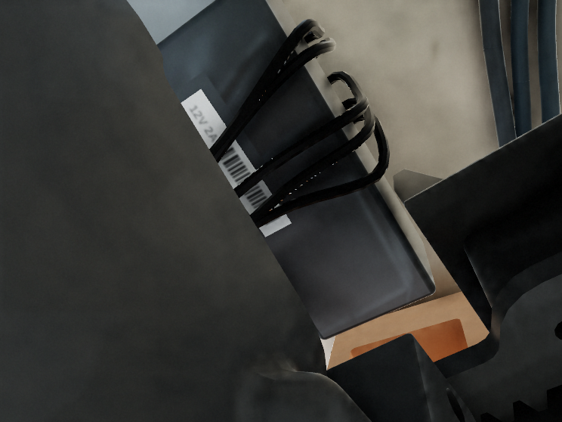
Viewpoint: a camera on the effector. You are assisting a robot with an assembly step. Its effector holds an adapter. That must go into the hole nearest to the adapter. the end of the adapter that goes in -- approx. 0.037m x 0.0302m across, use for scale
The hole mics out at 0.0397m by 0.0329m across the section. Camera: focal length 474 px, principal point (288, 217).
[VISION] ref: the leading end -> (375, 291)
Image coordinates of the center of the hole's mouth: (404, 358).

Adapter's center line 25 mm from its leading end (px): (334, 227)
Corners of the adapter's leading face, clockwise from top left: (327, 288), (424, 243), (439, 294), (321, 344)
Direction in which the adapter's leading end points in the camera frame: [0.54, 0.79, 0.29]
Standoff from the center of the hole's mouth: 24.4 mm
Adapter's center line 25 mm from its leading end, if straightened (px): (344, 218)
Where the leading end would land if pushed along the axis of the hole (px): (404, 358)

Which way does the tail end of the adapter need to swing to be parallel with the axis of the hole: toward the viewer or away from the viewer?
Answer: Away

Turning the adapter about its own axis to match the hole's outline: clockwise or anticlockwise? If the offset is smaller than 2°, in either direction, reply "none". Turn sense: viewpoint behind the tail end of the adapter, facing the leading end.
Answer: none

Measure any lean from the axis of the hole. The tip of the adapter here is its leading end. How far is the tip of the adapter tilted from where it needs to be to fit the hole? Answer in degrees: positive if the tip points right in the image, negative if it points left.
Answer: +8°
